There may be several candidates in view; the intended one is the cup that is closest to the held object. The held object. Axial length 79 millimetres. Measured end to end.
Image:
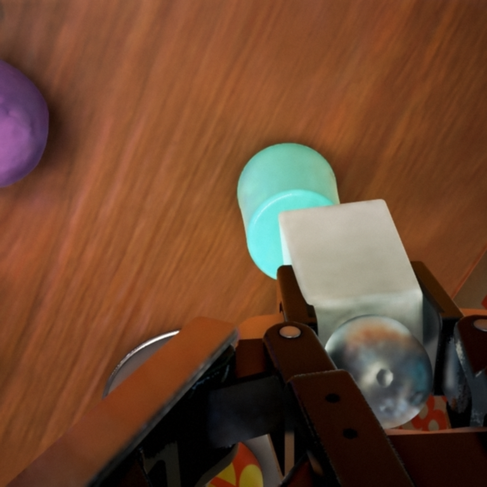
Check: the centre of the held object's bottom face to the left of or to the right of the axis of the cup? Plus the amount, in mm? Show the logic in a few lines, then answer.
Leading end at (334, 251), cup at (297, 239)
Gap along the axis ≈ 25.5 mm
Pushed straight on, it lands at (325, 227)
Its miss has a component of 30.1 px to the right
Scale that way ≈ 2.62 px/mm
Offset = 30.1 / 2.62 = 11.5 mm
Answer: right, 11.5 mm
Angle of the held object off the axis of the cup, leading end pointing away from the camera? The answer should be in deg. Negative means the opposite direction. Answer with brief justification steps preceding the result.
Leading end at (334, 251)
50 mm back along its center line: (362, 333)
If it were straight, that would be at (361, 322)
The difference has a component of 10.7 px further from the camera
At about 3.34 px/mm, that's 10.7 / 3.34 = 3.2 mm
Its tail end leans asin(3.2 / 50) = 4° that way, so its leading end points nearer to the camera
Answer: -4
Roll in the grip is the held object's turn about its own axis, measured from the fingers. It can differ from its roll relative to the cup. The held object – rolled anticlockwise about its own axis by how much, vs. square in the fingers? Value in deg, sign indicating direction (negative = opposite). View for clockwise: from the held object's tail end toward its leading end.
6
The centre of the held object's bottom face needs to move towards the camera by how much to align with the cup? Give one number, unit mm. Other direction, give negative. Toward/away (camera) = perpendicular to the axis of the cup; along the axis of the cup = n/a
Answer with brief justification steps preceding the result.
Leading end at (334, 251), cup at (297, 239)
Gap along the axis ≈ 25.5 mm
Pushed straight on, it lands at (325, 227)
Its miss has a component of 3.6 px nearer to the camera
Scale that way ≈ 2.43 px/mm
Offset = 3.6 / 2.43 = 1.5 mm
Answer: -1.5
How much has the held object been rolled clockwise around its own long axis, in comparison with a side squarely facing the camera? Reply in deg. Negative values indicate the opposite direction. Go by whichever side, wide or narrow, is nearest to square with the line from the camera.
13
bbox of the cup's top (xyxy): [248, 191, 346, 284]
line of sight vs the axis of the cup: 21°
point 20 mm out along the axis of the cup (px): (301, 259)
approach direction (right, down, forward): [0.01, -0.36, 0.93]
